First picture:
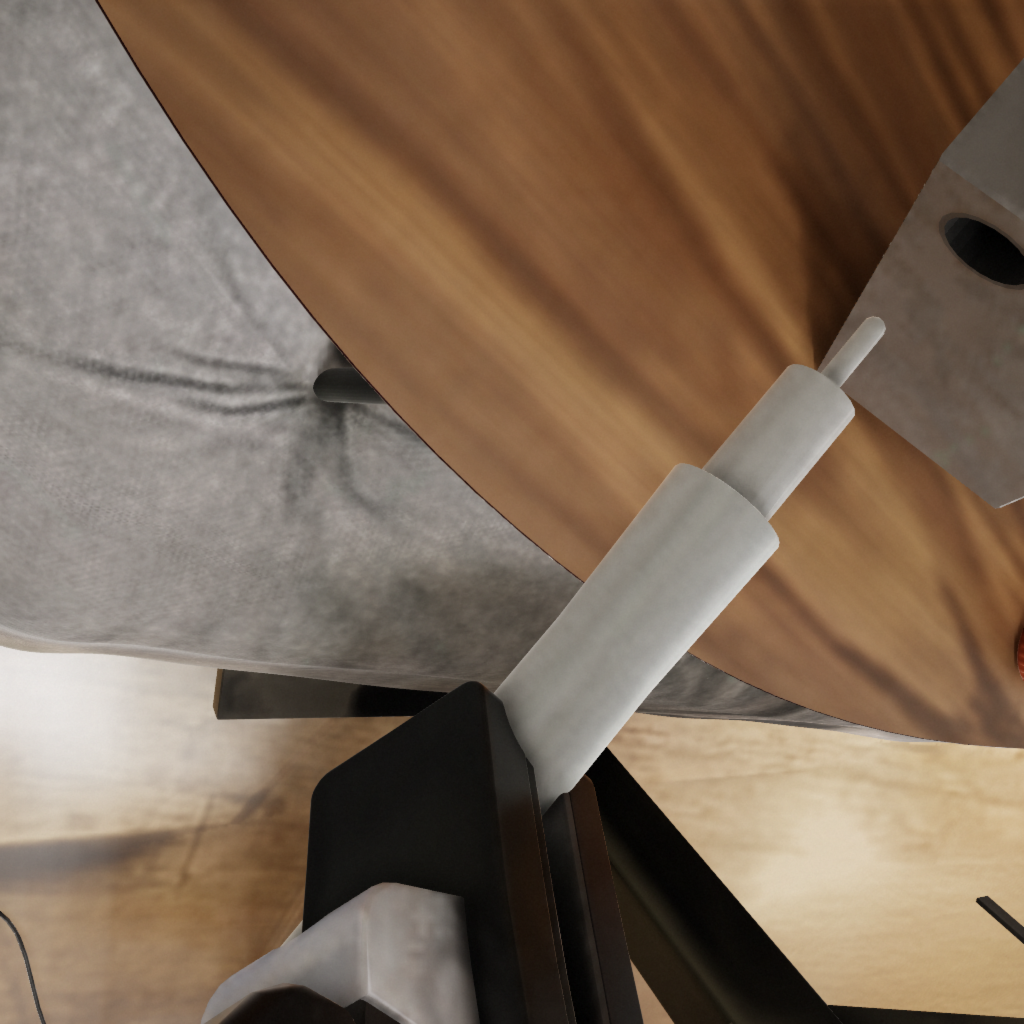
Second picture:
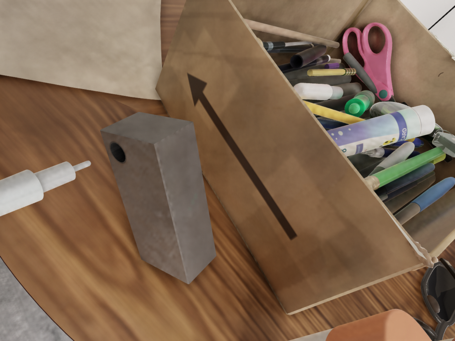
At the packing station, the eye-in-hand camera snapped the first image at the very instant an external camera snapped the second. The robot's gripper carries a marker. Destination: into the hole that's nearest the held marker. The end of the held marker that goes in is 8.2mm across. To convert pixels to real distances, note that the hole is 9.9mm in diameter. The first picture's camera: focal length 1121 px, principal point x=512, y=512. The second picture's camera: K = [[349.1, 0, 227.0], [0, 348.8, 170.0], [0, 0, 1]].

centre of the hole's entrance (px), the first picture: x=986, y=251
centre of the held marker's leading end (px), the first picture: x=880, y=319
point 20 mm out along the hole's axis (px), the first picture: x=859, y=401
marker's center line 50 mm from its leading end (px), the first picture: x=565, y=699
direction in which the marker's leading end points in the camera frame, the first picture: [0.65, -0.75, 0.13]
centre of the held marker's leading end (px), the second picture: x=90, y=162
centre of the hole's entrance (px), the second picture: x=117, y=152
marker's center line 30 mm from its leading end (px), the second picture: x=21, y=189
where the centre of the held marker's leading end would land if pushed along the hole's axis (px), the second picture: x=112, y=150
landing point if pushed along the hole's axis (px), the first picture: x=957, y=229
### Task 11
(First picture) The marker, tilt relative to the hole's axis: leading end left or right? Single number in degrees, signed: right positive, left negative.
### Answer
-0.8
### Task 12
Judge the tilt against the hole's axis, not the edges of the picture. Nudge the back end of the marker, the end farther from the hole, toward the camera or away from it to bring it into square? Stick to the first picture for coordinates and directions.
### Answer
Away from it
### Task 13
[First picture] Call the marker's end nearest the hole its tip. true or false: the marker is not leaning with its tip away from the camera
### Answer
false
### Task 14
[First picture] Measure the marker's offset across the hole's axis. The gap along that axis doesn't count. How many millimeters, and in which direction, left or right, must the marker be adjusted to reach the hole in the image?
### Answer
3.7 mm, right
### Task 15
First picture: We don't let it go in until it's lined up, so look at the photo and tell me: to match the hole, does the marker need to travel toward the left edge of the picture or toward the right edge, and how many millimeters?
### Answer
Toward the right edge, 3.7 mm
